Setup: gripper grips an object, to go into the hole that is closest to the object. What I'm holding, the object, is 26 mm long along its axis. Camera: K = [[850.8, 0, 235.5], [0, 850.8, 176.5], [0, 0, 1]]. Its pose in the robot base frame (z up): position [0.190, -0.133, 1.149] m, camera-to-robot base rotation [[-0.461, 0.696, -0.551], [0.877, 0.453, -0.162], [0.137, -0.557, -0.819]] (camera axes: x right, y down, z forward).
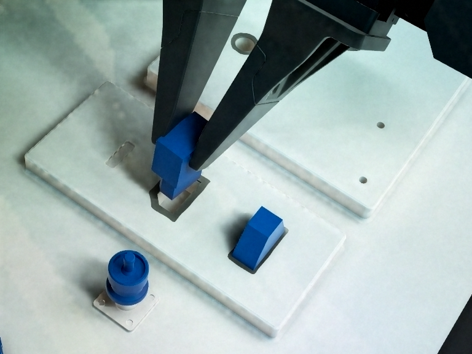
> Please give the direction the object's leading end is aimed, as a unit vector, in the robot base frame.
[0.13, -0.01, -0.99]
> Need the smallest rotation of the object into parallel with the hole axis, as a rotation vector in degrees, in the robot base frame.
[1, 8, 0]
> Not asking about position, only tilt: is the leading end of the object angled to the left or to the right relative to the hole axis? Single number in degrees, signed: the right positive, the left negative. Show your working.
Leading end at (178, 182)
20 mm back along its center line: (187, 146)
If it were straight, that would be at (182, 151)
The difference has a component of 3.4 px to the right
At about 2.82 px/mm, that's 3.4 / 2.82 = 1.2 mm
Its rear end leans asin(1.2 / 20) = 3° that way, so its leading end points to the left
So: -3
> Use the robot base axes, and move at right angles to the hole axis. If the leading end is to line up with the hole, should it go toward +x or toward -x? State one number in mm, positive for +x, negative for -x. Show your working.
Move to the right ≈ -0.2 mm, along [-0.39, 0.92, 0.00]
Move further from the camera ≈ 0.4 mm, along [-0.92, -0.39, 0.00]
x: -0.2 × -0.39 + 0.4 × -0.92 = -0.3 mm
So: -0.3
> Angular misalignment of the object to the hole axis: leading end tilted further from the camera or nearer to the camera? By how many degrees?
7° nearer
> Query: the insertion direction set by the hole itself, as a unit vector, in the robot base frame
[0.00, 0.00, -1.00]
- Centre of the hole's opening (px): (176, 191)
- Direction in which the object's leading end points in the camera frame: [-0.21, 0.64, 0.74]
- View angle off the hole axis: 33°
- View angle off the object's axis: 41°
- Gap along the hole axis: 6.4 mm
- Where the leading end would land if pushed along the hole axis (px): (176, 191)
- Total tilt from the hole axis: 8°
